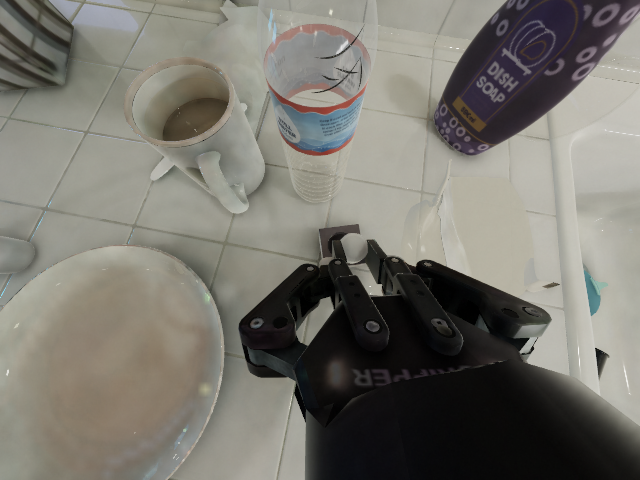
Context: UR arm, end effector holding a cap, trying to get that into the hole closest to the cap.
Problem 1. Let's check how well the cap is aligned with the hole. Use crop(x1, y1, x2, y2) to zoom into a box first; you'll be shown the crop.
crop(310, 180, 410, 280)
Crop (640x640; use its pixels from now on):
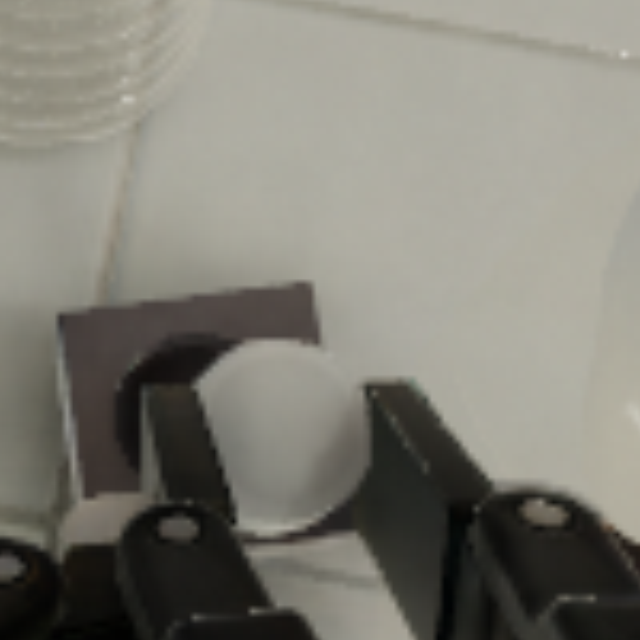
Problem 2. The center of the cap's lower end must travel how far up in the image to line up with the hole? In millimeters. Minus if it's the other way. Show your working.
Leading end at (263, 443), hole at (197, 415)
Gap along the axis ≈ 19.9 mm
Pushed straight in, it lands at (241, 465)
Its miss has a component of 50.2 px down in the image
Scale that way ≈ 6.21 px/mm
Offset = 50.2 / 6.21 = 8.1 mm
=> +8.1
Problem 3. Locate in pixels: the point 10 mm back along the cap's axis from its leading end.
(277, 432)
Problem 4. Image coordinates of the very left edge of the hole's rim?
(113, 414)
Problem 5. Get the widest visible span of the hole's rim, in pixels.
170 px
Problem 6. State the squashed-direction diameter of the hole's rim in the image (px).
164 px
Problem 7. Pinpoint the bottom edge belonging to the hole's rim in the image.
(199, 499)
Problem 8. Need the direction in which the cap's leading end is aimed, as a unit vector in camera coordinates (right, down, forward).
[-0.03, 0.20, 0.98]
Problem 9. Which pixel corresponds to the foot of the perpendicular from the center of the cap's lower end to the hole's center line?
(214, 388)
